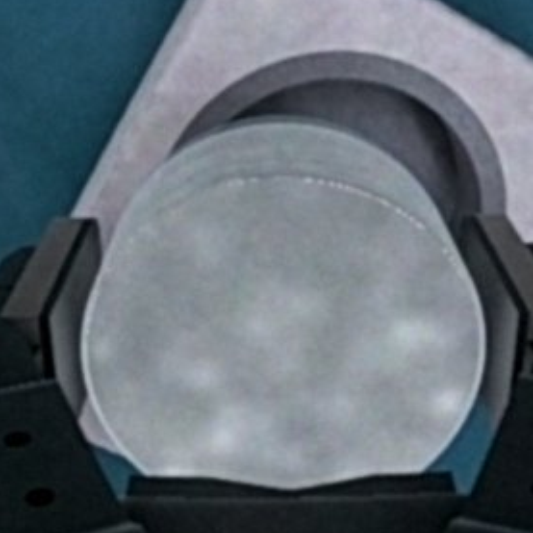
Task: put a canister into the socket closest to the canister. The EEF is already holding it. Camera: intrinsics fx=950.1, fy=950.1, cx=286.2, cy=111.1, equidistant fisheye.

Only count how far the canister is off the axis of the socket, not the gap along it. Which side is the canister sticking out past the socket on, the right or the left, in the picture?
left
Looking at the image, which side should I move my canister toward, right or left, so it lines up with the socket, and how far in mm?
Right, 11 mm
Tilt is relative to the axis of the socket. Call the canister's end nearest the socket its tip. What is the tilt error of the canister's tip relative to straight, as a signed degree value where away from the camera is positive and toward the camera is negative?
+3°
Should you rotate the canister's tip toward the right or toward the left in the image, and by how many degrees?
Toward the left, 3°
